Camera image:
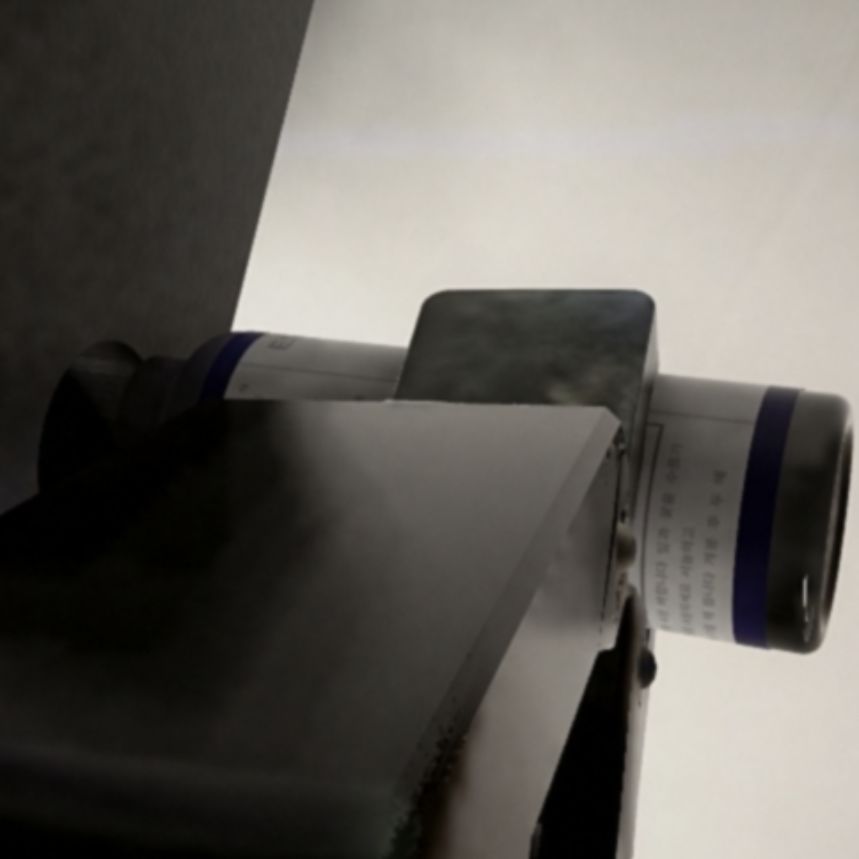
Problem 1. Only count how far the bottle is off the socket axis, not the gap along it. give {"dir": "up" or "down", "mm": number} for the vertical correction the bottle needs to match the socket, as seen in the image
{"dir": "down", "mm": 3}

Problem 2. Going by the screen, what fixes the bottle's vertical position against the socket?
Bring it lower

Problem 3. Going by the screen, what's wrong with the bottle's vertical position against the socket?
It's high

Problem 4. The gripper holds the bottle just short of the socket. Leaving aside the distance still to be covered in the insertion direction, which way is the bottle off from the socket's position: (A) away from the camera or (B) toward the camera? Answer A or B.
A

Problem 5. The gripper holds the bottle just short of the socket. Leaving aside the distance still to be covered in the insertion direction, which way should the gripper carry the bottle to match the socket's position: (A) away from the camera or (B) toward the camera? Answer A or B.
B

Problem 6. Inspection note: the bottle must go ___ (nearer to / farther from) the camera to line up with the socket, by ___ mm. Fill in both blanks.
Nearer to, 2 mm
